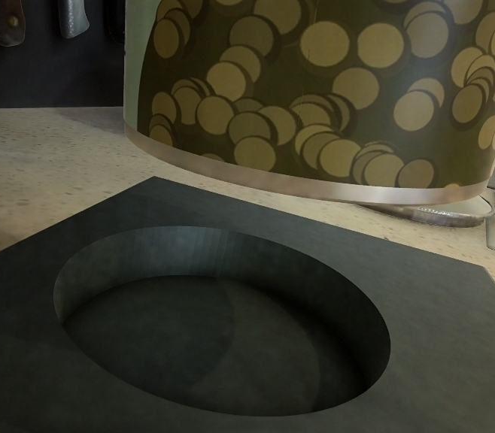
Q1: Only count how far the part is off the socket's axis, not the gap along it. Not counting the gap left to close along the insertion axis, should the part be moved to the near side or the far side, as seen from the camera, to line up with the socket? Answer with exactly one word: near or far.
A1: near
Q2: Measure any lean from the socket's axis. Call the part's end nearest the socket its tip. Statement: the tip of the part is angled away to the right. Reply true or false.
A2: true
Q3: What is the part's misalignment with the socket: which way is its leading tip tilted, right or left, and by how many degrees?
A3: Right, 5 degrees
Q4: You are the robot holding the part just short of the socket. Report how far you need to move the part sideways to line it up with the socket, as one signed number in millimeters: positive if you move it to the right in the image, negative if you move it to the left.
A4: -8.0 mm
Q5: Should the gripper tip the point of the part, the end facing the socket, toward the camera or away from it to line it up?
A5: Toward the camera
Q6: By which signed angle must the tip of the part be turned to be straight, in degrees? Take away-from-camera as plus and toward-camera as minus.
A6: -2°
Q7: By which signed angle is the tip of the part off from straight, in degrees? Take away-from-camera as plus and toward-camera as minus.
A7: +2°
